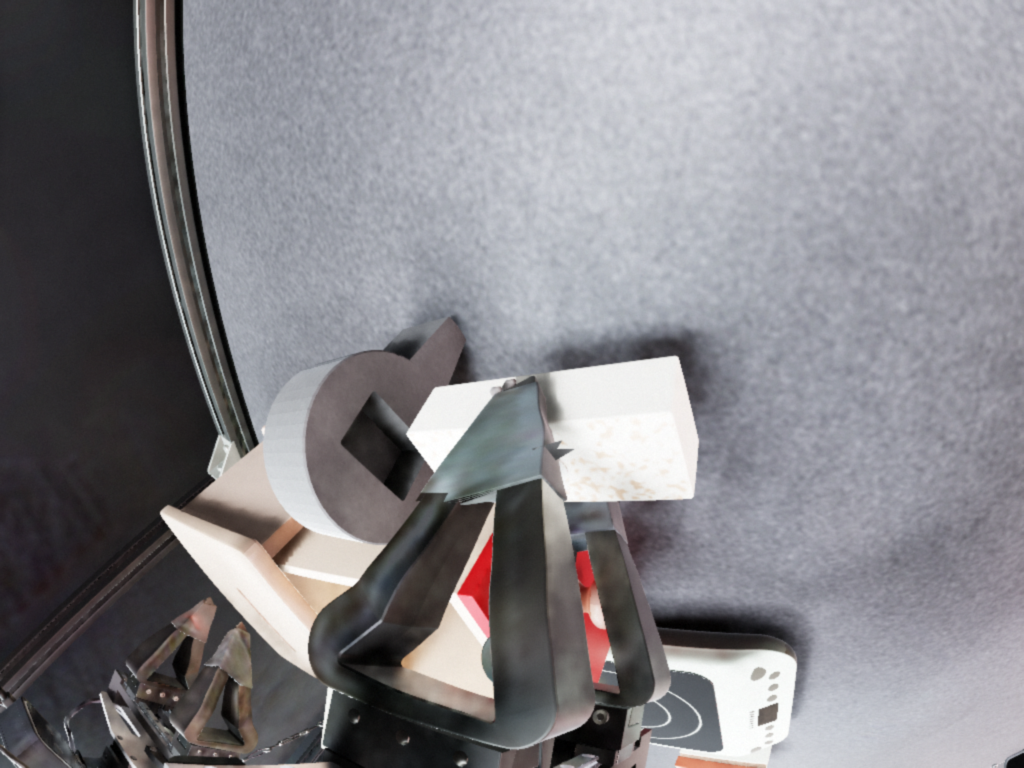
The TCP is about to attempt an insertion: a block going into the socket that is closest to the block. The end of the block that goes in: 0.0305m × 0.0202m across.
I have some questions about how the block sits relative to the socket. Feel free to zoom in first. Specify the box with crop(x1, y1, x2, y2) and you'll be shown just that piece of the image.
crop(260, 220, 740, 700)
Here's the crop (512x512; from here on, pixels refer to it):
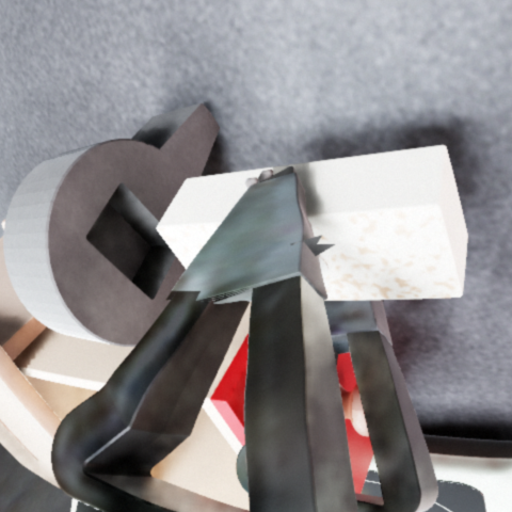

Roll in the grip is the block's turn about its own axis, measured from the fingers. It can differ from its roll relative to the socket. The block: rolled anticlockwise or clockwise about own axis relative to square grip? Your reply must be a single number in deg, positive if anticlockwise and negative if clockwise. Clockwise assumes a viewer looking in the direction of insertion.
-21
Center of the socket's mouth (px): [136, 242]

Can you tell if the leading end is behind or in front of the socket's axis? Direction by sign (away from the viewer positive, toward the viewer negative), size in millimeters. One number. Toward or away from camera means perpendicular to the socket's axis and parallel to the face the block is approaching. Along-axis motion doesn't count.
0.6

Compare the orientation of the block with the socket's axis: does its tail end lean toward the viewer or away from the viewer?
Away

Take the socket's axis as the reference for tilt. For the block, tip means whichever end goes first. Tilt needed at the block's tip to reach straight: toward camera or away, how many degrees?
Away, 6°
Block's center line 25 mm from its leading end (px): [272, 235]

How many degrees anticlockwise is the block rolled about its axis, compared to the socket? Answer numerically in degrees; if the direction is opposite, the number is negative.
-5

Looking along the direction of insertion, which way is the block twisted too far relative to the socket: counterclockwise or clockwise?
clockwise
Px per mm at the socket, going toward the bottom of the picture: 3.1
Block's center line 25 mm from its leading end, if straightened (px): [266, 236]
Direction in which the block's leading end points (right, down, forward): [-0.86, 0.11, 0.50]
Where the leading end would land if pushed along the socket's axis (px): [138, 242]
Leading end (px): [196, 239]
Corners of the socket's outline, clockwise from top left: [121, 181], [181, 245], [152, 300], [84, 238]
